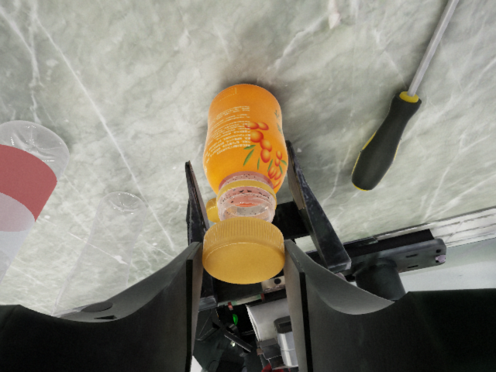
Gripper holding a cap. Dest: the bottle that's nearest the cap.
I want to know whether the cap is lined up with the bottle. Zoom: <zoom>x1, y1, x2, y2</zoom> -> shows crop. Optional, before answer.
<zoom>120, 80, 320, 280</zoom>
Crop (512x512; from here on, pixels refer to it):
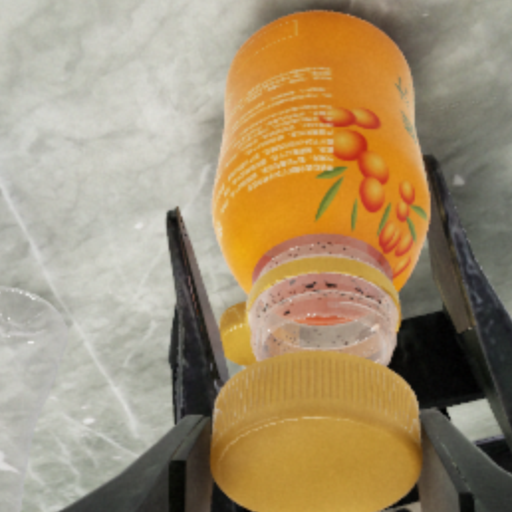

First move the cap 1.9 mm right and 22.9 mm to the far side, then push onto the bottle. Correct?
No. Tilt the cap's tail end 5 deg to the far side, pivoting on its leading end. Then make that move, and push it straight on.

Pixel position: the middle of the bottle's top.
(324, 354)

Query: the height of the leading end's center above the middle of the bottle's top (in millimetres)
30.7 mm

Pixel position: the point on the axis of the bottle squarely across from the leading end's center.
(326, 468)

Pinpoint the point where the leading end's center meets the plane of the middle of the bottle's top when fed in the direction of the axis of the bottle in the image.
(315, 296)

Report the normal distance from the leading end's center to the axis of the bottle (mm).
23.0 mm
